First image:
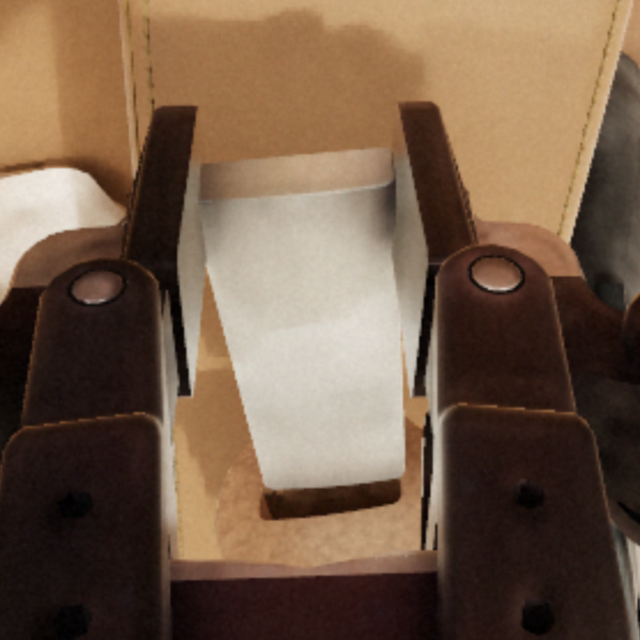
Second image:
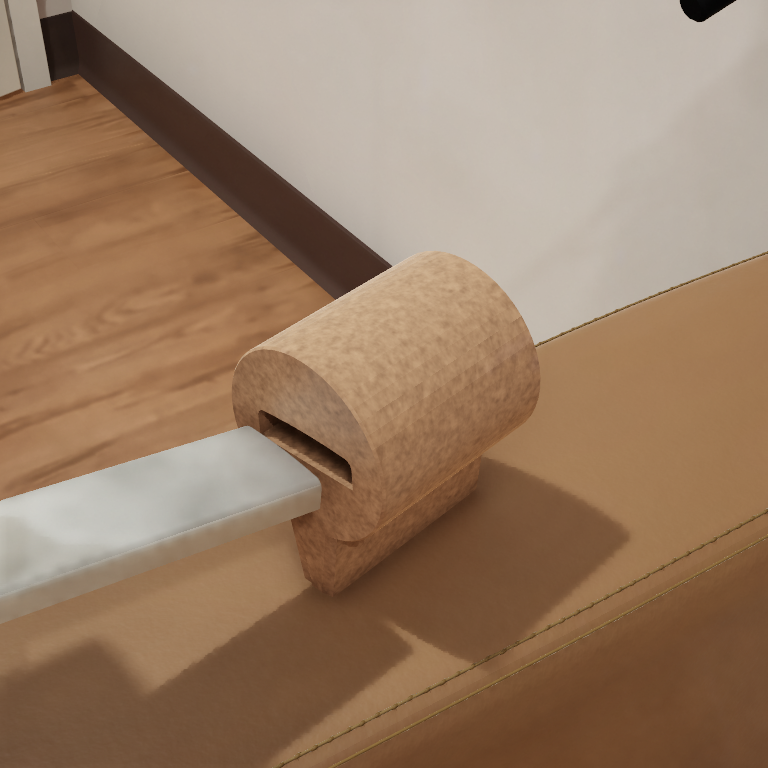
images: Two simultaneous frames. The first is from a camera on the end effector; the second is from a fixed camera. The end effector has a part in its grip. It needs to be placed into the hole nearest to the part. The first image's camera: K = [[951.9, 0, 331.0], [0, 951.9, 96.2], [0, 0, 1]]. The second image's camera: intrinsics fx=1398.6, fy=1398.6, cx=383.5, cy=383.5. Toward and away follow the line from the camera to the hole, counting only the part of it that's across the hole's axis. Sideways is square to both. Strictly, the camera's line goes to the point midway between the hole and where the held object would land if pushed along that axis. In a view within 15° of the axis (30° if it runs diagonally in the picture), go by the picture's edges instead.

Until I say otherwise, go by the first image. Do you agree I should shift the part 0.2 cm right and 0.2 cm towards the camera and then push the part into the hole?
Not yet. That move goes the wrong way. Tilt the part's tail end 4° left and 13° away from the camera, pivoting on its leading end. Move the part 0.2 cm left and 0.2 cm towards the camera. Then slide it straight in.
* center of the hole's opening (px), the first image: [329, 496]
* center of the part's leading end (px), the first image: [334, 469]
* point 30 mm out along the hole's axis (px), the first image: [298, 399]
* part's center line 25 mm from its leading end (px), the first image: [325, 408]
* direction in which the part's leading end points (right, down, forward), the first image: [0.07, 0.72, 0.69]
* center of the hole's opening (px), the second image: [304, 447]
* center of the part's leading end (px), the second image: [283, 463]
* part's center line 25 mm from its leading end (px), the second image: [185, 495]
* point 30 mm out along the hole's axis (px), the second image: [198, 516]
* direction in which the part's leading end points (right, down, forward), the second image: [0.77, -0.23, 0.60]
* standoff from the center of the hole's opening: 0.5 cm
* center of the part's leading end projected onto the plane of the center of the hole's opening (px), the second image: [298, 452]
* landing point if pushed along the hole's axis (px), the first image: [338, 483]
